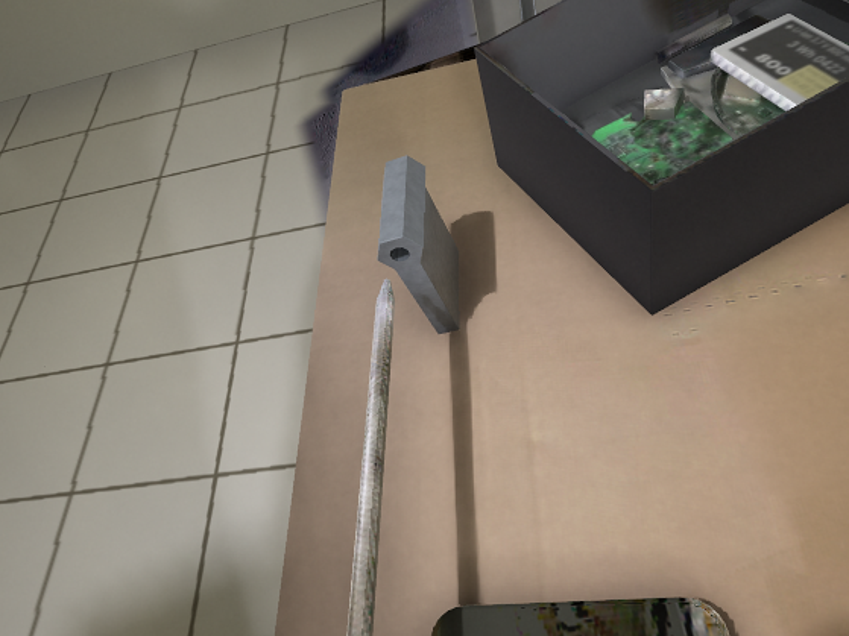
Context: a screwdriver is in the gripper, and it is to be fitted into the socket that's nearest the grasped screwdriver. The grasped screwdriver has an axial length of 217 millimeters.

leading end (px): [387, 280]
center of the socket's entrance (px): [399, 254]
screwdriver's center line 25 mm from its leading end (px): [382, 344]
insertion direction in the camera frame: [0.06, -0.80, 0.60]
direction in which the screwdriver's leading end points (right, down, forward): [0.06, -0.77, 0.64]
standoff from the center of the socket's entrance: 7.3 mm
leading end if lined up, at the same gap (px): [398, 272]
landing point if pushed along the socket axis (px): [388, 263]
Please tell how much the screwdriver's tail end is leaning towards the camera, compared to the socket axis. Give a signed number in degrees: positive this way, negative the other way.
3
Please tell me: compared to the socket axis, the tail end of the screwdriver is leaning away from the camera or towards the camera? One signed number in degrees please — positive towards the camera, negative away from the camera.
3
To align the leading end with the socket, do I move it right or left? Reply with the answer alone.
right
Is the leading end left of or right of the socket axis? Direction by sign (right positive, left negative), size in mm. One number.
-3.4
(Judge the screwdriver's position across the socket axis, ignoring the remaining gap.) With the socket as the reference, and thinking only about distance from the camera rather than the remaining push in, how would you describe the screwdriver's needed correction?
Closer to the camera
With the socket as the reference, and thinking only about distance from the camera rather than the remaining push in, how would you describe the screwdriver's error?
Further from the camera than the target
